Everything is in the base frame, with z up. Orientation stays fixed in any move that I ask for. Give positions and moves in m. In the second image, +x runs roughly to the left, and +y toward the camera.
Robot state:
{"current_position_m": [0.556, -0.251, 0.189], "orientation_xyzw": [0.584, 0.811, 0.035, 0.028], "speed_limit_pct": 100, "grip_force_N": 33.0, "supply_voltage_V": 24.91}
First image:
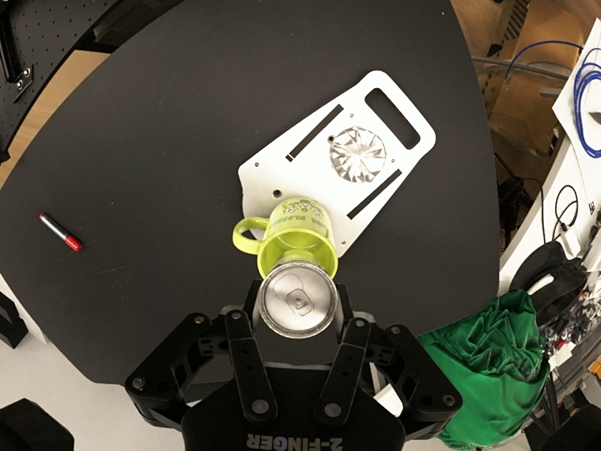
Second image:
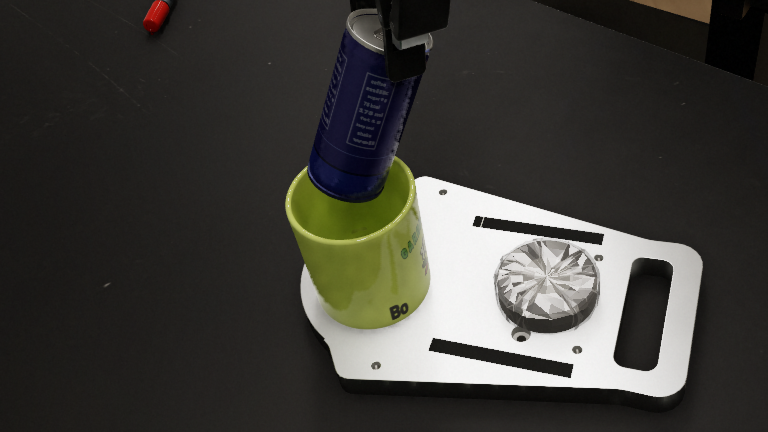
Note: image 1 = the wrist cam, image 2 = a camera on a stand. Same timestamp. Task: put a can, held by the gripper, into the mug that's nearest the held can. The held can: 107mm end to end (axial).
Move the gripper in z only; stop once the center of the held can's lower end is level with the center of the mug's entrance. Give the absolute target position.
[0.556, -0.251, 0.175]
